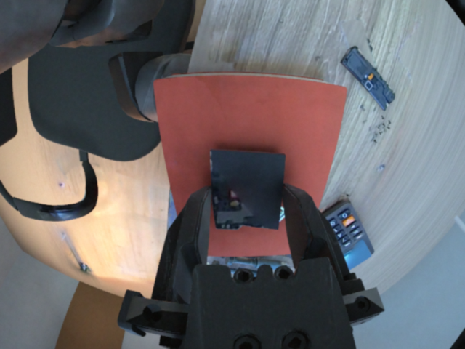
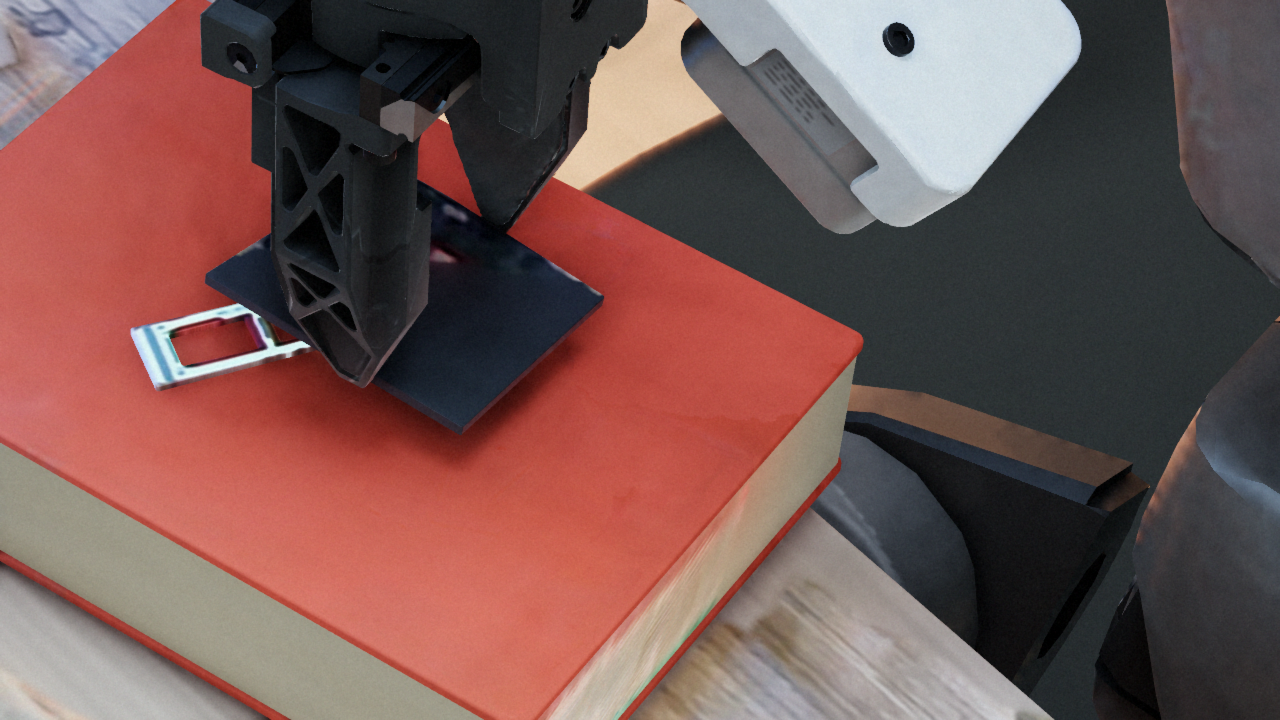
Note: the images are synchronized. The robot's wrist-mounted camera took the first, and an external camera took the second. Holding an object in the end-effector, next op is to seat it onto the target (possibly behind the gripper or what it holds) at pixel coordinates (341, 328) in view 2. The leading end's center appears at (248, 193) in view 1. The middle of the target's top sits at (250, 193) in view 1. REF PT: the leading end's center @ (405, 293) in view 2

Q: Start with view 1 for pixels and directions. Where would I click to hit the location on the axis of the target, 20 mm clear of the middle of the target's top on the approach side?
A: (252, 212)
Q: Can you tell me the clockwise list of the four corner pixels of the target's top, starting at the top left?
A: (152, 79), (348, 85), (301, 253), (187, 256)
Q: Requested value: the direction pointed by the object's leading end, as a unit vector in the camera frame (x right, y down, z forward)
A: [-0.01, -0.44, 0.90]
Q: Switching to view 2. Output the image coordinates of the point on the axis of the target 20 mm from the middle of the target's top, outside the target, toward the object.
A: (343, 254)
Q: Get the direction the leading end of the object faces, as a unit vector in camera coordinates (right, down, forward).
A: [-0.17, 0.62, 0.77]
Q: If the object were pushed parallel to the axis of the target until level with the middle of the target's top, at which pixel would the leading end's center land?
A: (402, 347)
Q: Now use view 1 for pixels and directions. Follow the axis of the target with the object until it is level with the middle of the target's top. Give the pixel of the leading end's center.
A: (246, 179)
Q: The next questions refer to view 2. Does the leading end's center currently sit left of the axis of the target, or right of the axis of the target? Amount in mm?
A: Right, 11.6 mm
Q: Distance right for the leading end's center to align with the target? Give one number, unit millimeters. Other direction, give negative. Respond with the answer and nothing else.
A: -11.6
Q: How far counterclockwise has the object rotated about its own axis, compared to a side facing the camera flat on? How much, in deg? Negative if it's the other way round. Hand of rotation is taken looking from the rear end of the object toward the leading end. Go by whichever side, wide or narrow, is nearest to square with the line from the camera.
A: -28
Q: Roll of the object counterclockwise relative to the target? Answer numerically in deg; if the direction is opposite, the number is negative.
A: -1
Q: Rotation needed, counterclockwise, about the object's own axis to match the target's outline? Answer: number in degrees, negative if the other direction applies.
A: 1
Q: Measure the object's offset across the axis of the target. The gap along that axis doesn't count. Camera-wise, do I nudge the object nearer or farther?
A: farther
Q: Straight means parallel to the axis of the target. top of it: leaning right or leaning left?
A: right
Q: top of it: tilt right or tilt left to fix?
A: left
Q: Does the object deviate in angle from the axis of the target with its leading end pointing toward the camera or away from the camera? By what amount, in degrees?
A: Away, 4°
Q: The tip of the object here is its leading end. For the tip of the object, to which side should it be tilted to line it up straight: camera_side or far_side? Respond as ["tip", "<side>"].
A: ["tip", "camera_side"]
